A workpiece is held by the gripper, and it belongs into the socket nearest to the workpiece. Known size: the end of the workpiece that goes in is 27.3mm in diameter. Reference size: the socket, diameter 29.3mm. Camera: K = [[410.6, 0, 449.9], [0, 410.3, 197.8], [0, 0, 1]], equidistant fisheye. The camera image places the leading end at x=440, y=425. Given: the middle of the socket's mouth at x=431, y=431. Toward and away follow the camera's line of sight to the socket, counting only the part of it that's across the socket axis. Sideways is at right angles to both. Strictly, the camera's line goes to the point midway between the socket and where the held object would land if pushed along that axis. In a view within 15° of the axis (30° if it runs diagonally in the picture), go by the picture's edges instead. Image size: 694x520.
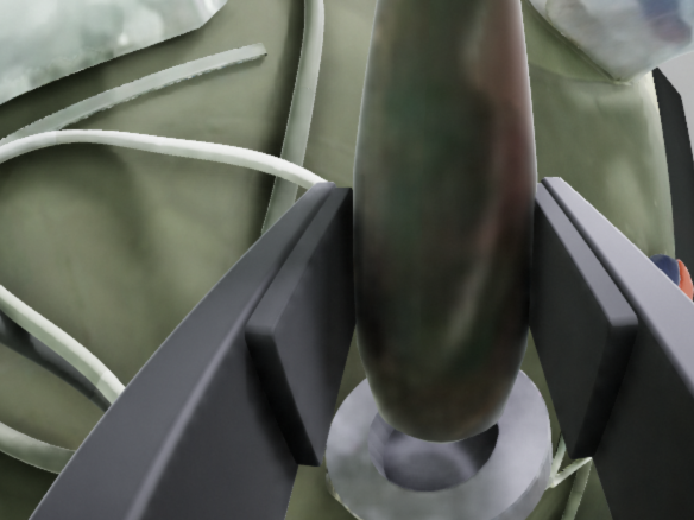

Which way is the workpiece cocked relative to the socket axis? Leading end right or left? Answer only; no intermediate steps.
left

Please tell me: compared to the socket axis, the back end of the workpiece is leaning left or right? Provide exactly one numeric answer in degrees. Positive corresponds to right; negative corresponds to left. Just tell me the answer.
20

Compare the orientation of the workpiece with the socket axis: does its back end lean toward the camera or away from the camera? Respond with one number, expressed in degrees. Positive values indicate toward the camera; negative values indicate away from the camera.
-13

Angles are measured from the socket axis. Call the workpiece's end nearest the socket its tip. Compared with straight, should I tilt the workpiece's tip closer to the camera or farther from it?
Farther from the camera.

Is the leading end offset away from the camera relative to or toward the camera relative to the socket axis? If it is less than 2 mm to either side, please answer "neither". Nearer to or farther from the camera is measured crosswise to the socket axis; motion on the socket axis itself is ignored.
neither

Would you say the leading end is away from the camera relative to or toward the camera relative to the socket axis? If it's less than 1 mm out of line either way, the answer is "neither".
toward

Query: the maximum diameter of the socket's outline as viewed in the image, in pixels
134 px

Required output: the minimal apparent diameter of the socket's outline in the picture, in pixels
109 px

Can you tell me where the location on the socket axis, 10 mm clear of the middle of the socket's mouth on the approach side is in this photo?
x=418, y=407

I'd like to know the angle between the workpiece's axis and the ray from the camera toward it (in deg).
50°

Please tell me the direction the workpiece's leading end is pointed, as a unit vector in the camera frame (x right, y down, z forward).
[-0.03, 0.99, 0.14]

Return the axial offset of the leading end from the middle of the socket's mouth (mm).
2.5 mm

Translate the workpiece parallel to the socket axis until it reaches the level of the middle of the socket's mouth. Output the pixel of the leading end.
x=442, y=431
